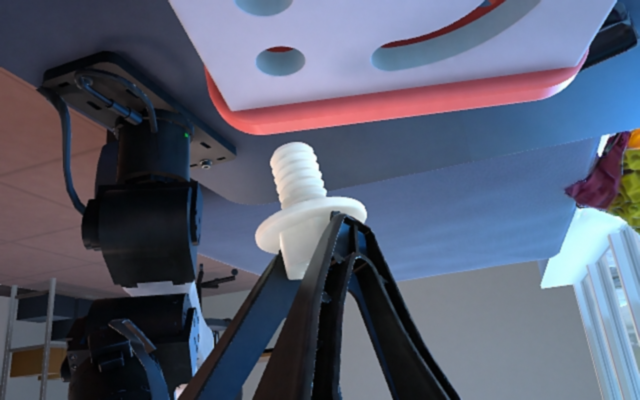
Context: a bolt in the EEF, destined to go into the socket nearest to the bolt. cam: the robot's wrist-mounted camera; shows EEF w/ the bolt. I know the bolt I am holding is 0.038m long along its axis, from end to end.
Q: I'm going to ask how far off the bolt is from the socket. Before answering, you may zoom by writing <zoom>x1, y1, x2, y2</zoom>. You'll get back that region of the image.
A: <zoom>90, 0, 460, 370</zoom>
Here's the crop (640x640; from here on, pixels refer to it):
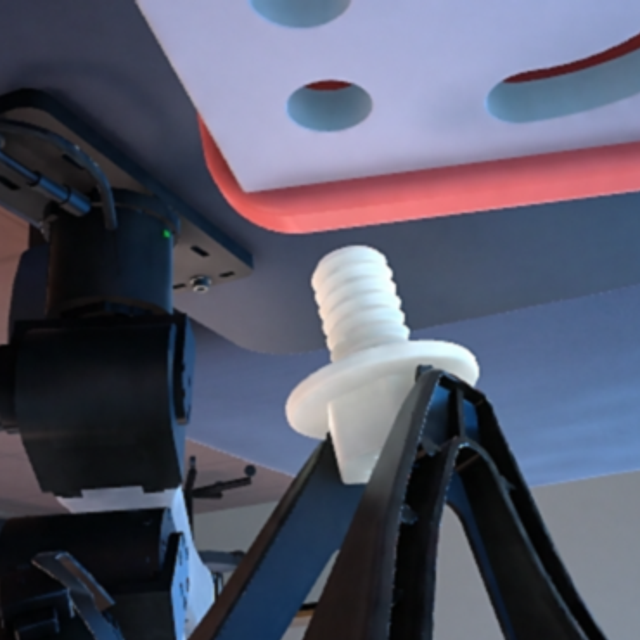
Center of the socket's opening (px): [329, 107]
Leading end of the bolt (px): [348, 261]
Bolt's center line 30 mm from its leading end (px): [389, 413]
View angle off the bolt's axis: 60 degrees
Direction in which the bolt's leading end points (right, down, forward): [-0.25, -0.88, 0.41]
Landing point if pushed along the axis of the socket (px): [338, 134]

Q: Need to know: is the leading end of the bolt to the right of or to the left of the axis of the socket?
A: Right

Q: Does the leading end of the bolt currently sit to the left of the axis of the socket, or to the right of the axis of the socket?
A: Right

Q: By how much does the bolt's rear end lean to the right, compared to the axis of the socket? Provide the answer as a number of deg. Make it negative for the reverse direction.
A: +9

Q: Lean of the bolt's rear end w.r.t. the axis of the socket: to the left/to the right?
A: Right

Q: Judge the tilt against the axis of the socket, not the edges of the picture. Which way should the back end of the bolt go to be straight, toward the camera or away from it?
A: Away from the camera, by 5°.

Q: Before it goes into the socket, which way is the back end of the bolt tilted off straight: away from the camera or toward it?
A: The back end is tilted 5° toward the camera.

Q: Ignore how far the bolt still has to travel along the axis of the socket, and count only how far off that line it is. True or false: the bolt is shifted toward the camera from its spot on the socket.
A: False
